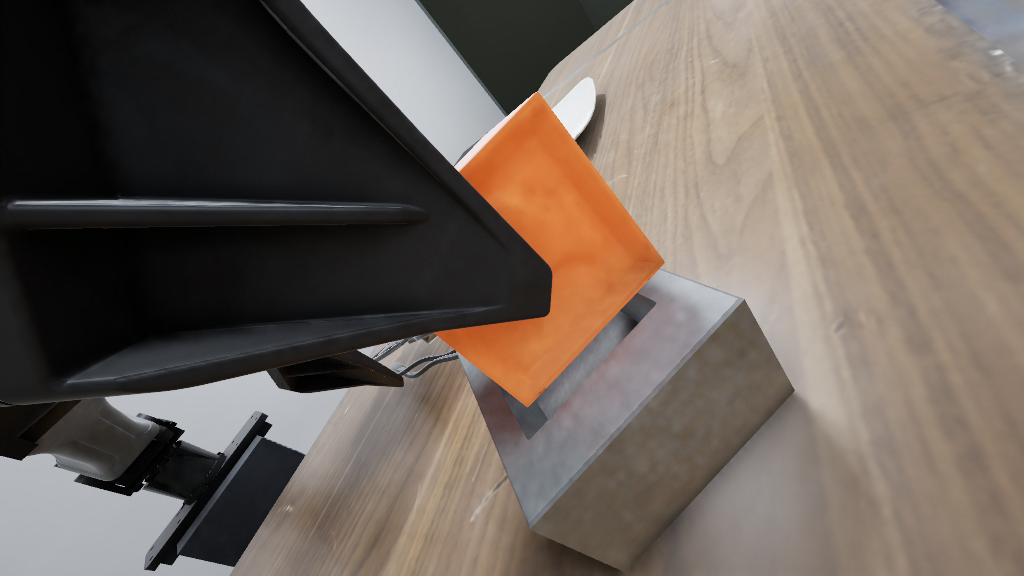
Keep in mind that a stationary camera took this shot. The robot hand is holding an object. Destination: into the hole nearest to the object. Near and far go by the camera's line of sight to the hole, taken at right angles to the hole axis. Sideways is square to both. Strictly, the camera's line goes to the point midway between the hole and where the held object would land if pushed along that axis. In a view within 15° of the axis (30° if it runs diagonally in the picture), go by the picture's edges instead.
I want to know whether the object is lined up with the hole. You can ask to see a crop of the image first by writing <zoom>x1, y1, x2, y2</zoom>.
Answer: <zoom>340, 76, 840, 576</zoom>
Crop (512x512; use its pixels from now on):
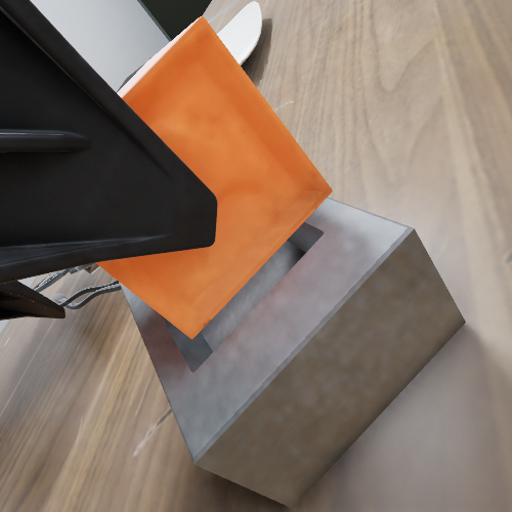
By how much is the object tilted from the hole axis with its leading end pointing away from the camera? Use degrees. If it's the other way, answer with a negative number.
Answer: -6.1
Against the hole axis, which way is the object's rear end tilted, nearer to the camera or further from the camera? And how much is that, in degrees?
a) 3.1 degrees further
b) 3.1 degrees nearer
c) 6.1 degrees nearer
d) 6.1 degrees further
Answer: d
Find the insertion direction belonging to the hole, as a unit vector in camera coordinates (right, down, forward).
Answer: [0.64, 0.61, 0.47]
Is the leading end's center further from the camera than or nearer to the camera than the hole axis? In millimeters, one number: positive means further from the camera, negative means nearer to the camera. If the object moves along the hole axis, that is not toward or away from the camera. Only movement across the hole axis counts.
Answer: -3.9
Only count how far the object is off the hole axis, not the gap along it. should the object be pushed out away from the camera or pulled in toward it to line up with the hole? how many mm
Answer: pushed out away from the camera, 3.9 mm
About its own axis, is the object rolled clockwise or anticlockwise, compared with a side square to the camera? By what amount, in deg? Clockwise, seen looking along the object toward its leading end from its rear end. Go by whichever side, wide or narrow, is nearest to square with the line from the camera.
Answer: Anticlockwise, 4.6 degrees
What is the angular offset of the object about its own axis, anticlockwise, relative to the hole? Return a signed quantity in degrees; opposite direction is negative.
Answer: 0.4
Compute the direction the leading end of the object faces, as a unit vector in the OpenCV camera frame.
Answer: [0.67, 0.65, 0.37]
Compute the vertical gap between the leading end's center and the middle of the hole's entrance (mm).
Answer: 8.6 mm
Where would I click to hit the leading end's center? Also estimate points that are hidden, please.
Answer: (222, 235)
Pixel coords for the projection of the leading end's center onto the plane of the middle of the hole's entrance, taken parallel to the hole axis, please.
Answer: (237, 250)
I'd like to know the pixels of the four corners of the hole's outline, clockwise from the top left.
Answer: (231, 186), (325, 232), (192, 374), (142, 281)
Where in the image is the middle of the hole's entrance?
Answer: (216, 261)
